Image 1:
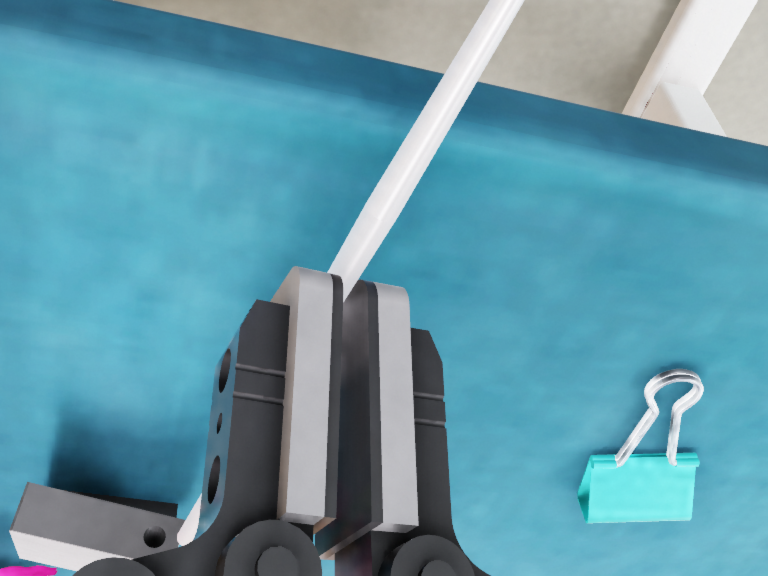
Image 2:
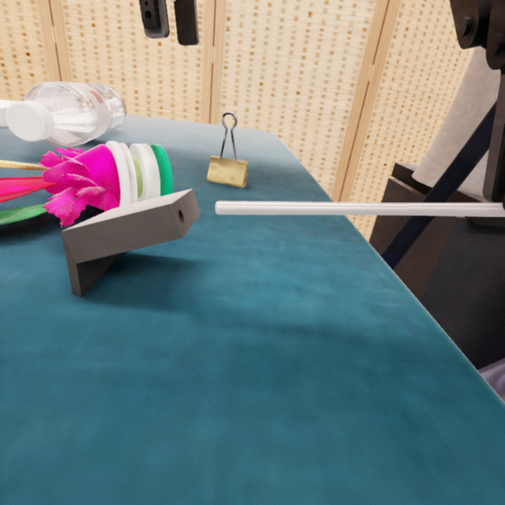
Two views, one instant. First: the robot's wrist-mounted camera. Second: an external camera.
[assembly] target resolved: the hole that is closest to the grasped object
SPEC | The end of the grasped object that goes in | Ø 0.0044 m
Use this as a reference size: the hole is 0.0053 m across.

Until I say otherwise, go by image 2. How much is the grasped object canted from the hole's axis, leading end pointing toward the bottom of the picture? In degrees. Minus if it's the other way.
-14

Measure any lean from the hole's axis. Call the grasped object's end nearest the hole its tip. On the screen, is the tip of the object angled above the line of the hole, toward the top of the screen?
Yes

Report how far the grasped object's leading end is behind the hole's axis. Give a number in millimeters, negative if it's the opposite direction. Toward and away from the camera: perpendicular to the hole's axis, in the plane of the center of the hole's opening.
-7.0

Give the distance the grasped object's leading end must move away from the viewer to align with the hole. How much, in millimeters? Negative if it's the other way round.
+7.0

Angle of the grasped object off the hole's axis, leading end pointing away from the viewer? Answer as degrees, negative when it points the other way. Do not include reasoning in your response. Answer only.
+3

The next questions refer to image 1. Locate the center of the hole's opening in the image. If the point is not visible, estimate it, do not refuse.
(154, 536)

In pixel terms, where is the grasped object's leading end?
(185, 538)

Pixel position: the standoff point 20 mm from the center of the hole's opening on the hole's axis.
(160, 520)

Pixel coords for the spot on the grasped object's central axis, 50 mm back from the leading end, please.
(246, 437)

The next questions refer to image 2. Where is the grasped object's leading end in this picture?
(215, 207)

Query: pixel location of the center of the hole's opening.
(181, 217)

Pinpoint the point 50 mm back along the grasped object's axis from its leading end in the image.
(374, 208)

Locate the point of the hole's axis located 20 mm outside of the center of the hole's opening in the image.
(236, 203)

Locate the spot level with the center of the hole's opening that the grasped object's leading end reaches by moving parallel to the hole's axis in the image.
(175, 217)

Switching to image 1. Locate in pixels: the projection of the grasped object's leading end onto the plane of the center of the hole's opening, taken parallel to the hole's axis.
(180, 549)

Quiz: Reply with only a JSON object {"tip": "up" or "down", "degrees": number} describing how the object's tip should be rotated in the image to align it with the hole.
{"tip": "up", "degrees": 12}

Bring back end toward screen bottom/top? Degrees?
Toward screen bottom, 12°

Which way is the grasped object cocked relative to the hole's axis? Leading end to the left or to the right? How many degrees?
left, 7°

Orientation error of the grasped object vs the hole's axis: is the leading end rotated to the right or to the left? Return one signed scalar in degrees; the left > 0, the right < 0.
+7
